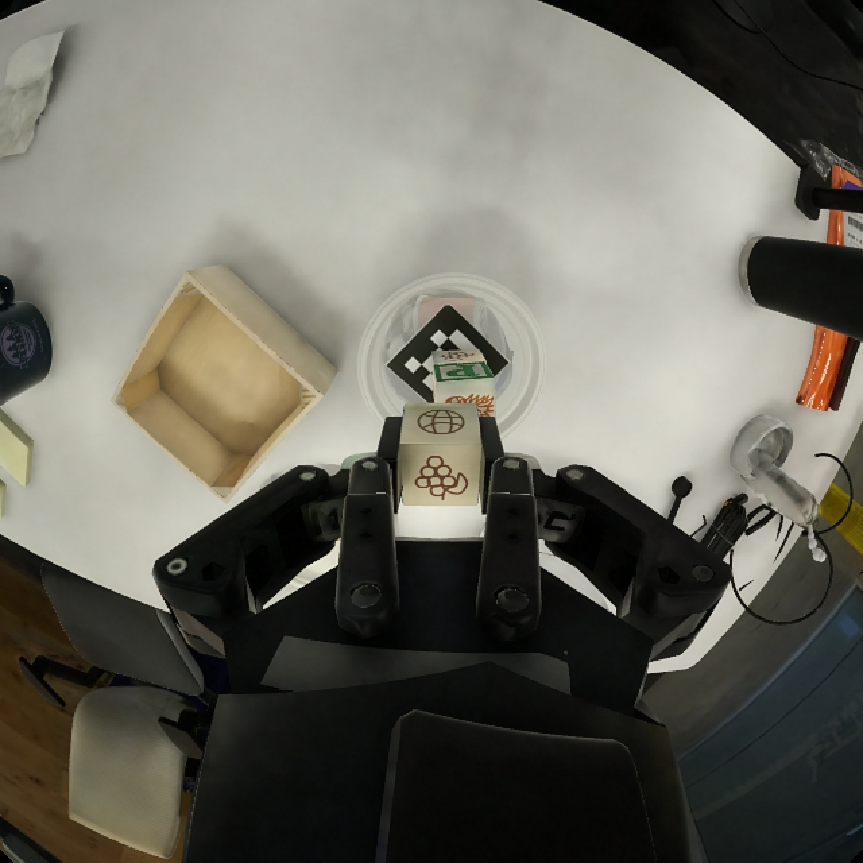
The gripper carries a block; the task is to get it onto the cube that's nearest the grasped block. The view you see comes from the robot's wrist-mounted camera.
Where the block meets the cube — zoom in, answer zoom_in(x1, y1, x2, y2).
zoom_in(330, 310, 550, 530)
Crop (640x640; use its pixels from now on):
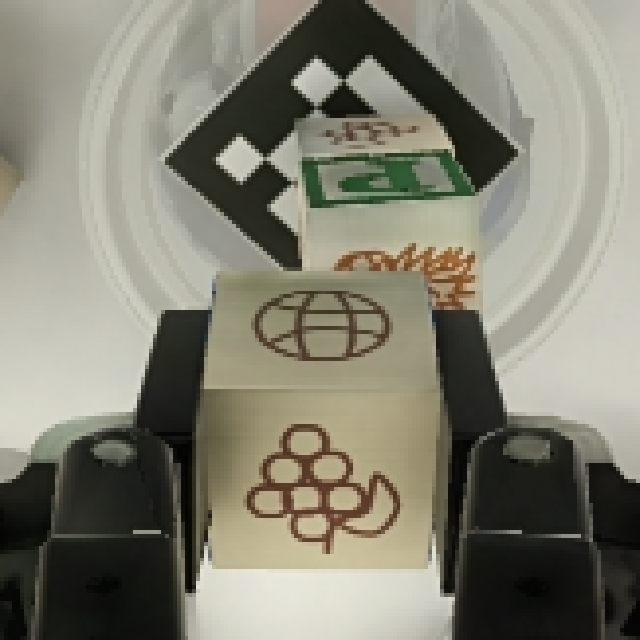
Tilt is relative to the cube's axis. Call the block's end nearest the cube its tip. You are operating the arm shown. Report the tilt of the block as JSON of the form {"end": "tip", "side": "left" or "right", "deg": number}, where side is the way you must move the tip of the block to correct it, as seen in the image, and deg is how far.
{"end": "tip", "side": "left", "deg": 5}
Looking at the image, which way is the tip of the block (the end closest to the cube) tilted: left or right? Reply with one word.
right
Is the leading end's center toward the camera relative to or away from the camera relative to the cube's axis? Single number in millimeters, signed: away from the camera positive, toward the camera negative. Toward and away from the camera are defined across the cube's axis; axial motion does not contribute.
-5.3
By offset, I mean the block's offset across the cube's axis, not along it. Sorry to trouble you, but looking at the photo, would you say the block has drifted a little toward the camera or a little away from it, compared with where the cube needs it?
toward
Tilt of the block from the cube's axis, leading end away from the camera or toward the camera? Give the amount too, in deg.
Toward, 7°
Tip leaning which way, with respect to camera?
Toward the camera.
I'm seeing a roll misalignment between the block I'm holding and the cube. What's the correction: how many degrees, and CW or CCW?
4° CCW
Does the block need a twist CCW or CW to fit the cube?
It needs a 4° twist CCW.
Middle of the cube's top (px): [397, 283]
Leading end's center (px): [320, 357]
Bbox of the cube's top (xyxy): [304, 194, 483, 368]
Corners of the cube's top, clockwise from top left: [304, 207], [481, 194], [483, 354], [315, 368]
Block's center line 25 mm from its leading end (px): [320, 464]
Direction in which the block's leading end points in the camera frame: [0.01, -0.55, 0.84]
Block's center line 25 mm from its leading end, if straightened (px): [333, 442]
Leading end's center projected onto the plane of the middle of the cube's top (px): [307, 275]
